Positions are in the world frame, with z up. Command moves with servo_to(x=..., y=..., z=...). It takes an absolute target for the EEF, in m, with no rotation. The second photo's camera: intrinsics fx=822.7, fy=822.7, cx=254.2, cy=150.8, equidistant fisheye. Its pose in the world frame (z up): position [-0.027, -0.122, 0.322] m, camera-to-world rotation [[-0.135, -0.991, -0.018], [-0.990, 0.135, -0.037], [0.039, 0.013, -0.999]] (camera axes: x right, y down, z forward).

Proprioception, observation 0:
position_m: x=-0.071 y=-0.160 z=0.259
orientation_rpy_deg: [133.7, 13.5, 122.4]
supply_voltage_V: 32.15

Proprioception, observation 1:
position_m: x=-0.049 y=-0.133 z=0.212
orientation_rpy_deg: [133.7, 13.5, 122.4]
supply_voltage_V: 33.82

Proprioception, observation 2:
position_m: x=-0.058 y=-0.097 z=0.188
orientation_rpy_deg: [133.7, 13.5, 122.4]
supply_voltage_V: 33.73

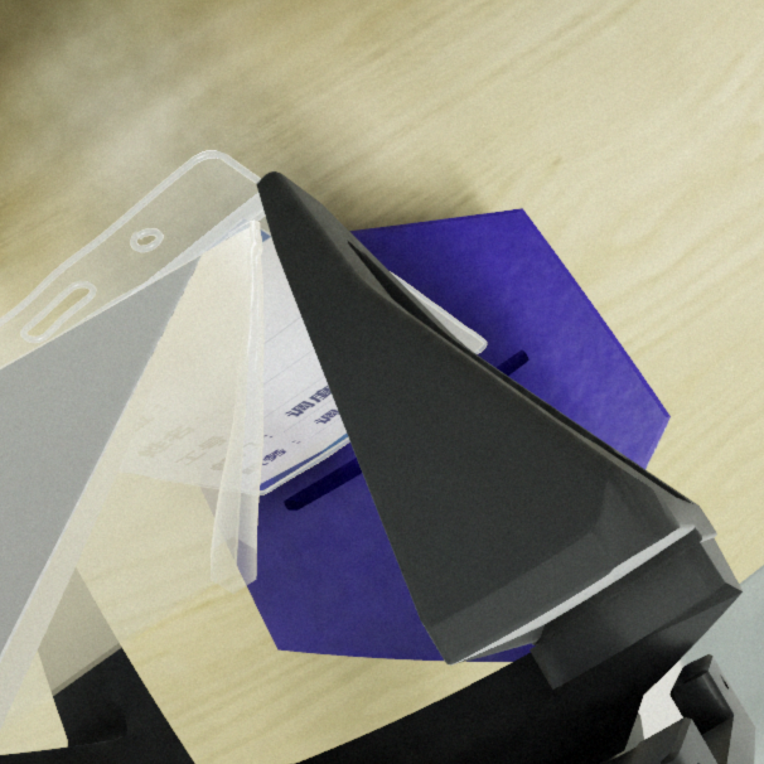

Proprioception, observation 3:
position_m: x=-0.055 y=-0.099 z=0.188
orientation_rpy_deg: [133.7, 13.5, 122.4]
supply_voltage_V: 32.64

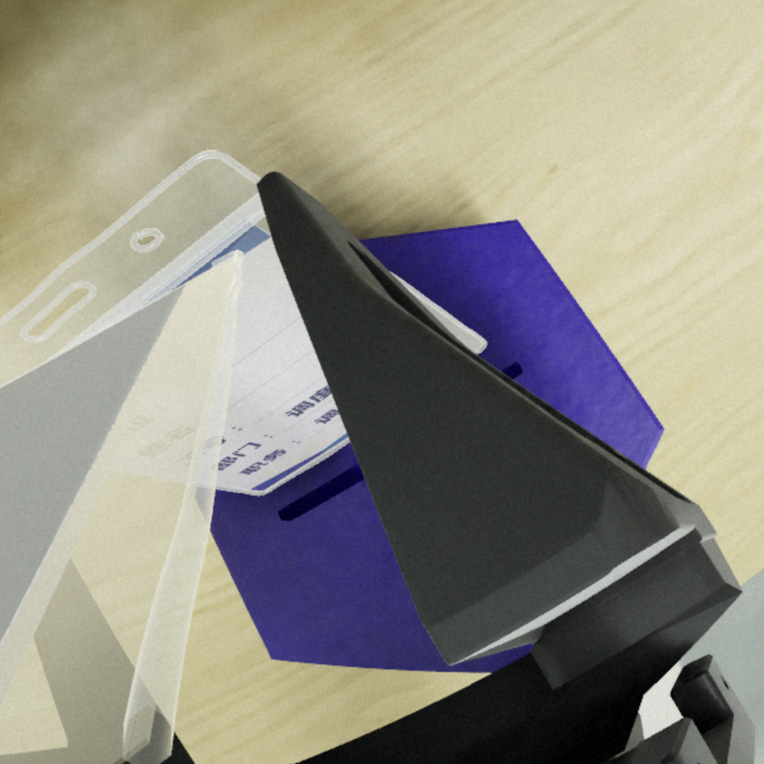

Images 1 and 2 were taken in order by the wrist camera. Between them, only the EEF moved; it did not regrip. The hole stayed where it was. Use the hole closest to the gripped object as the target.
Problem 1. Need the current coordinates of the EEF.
x=-0.055 y=-0.099 z=0.188
